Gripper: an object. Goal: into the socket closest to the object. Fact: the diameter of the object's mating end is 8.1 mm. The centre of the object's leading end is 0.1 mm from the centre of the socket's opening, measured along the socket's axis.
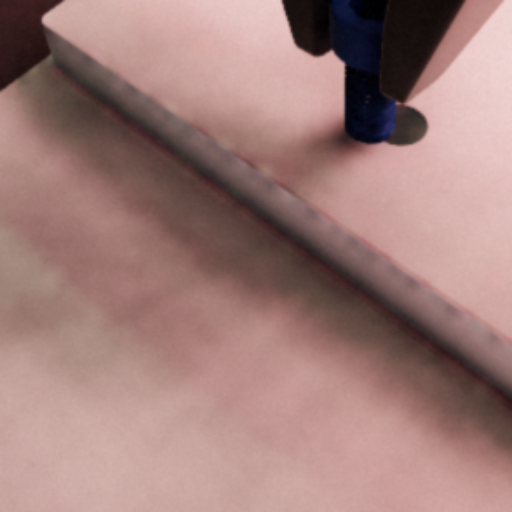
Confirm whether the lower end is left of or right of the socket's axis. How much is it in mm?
4.7 mm left
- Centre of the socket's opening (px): [398, 123]
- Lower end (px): [369, 127]
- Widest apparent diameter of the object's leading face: 50 px
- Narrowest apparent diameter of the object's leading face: 36 px
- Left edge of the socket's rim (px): [370, 121]
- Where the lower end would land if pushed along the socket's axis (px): [369, 127]
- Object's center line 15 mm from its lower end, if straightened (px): [370, 66]
